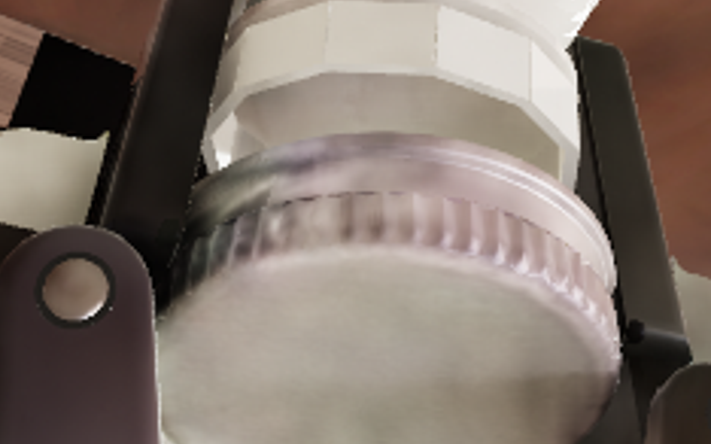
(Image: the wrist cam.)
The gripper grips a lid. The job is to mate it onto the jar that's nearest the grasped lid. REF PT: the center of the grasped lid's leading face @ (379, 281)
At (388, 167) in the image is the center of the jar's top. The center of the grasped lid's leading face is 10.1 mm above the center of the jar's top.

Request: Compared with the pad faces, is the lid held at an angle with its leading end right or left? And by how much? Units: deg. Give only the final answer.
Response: Left, 1°
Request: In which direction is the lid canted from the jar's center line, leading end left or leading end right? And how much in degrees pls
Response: Left, 4°
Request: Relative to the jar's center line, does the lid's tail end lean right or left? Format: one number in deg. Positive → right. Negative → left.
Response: 4
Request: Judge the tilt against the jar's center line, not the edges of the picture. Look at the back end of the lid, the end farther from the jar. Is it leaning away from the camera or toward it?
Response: Toward it
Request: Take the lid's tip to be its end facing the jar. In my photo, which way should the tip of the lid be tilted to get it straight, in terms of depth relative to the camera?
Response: Toward the camera
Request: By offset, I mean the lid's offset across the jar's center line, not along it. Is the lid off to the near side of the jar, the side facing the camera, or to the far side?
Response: far
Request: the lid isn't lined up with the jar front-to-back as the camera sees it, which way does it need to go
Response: forward, toward the camera
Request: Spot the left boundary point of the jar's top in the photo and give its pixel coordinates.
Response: (198, 151)
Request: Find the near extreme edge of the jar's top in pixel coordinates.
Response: (397, 63)
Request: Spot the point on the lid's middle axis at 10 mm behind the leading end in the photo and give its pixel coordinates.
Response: (377, 391)
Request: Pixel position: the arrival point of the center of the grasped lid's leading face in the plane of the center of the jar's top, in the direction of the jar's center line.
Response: (388, 178)
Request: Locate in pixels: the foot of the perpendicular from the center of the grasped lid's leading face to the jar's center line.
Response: (380, 271)
